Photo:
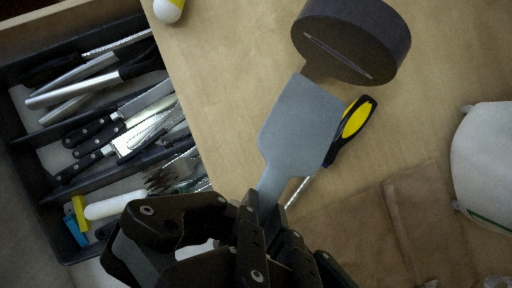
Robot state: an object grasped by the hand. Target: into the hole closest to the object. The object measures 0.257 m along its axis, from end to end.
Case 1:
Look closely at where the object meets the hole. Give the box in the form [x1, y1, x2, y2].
[180, 0, 410, 230]
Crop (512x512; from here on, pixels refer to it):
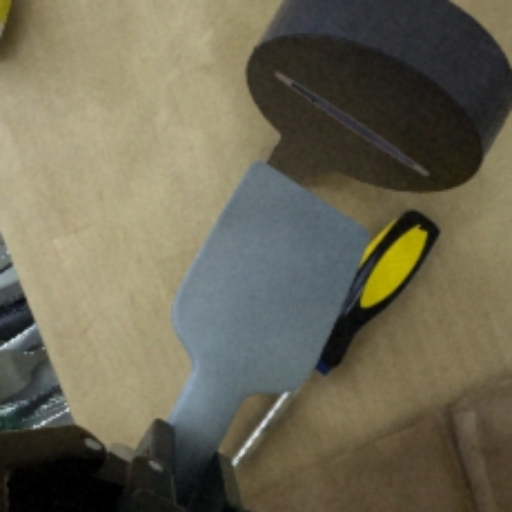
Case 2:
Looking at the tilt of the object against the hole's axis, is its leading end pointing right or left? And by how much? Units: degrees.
2.7° left
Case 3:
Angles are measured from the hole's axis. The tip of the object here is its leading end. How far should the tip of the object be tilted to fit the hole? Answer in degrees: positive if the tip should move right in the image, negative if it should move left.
+2.7°
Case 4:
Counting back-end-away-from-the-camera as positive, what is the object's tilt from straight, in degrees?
-10.6 degrees
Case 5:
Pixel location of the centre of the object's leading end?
x=315, y=194
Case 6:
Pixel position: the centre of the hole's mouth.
x=353, y=125
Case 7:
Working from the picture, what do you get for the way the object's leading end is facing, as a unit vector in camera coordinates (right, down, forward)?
[0.46, -0.86, 0.22]
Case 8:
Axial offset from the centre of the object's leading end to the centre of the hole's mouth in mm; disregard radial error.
30.9 mm
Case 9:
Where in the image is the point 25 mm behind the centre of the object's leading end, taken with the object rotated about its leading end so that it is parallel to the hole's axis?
x=282, y=252
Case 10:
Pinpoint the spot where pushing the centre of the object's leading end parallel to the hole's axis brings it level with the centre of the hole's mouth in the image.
x=354, y=125
